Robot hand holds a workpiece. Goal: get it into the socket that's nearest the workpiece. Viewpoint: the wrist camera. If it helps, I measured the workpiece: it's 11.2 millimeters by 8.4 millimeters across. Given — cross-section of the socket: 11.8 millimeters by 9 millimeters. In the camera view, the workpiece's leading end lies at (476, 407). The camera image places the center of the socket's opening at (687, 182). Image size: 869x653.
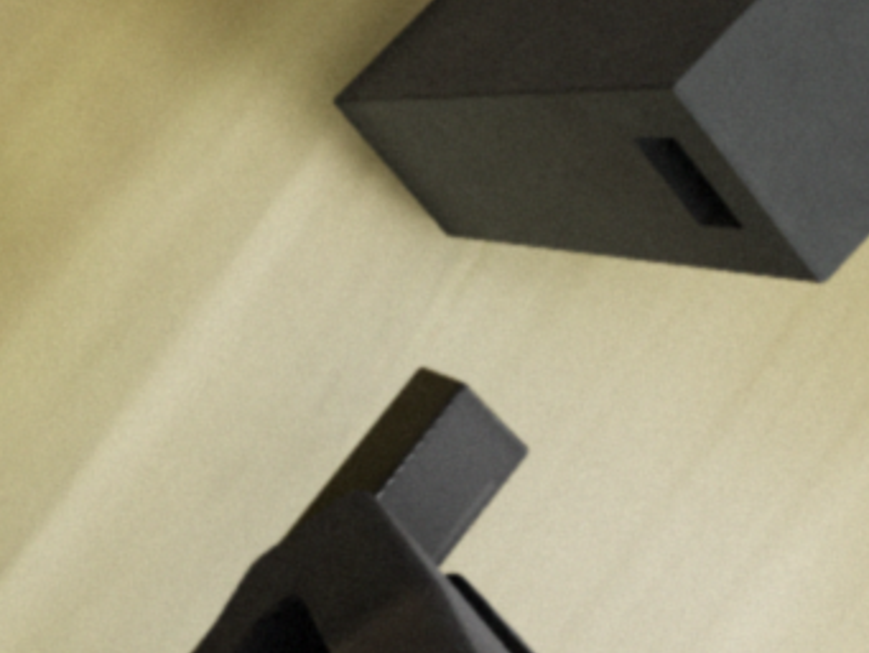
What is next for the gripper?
Tilt the workpiece's rear end 5 degrees left, pivoting on its leading end. Twist it 11 degrees counterclockwise, as seen from its rear end. Shift the workpiece 2.7 mm to the near side. Then slide it straight in.
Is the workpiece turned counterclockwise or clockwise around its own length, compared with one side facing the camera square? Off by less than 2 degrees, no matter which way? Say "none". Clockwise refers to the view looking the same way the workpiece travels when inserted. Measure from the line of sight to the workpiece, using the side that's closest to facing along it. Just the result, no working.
Clockwise
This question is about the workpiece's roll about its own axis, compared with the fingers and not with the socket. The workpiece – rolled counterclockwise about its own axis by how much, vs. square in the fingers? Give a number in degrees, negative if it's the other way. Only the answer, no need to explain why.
-6
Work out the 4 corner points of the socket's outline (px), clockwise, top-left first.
(630, 137), (674, 137), (744, 228), (699, 225)
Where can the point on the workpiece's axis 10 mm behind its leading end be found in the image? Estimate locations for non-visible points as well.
(413, 487)
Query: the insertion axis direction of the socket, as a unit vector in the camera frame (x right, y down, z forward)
[0.68, -0.72, 0.14]
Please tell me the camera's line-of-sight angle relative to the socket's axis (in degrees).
70 degrees
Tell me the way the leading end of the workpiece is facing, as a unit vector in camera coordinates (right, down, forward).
[0.61, -0.78, 0.14]
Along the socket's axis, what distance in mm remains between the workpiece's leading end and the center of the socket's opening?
30.3 mm
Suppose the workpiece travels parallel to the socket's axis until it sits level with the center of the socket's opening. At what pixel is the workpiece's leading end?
(682, 191)
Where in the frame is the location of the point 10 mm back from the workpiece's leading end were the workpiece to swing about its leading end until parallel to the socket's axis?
(406, 480)
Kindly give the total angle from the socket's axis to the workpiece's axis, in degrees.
5 degrees
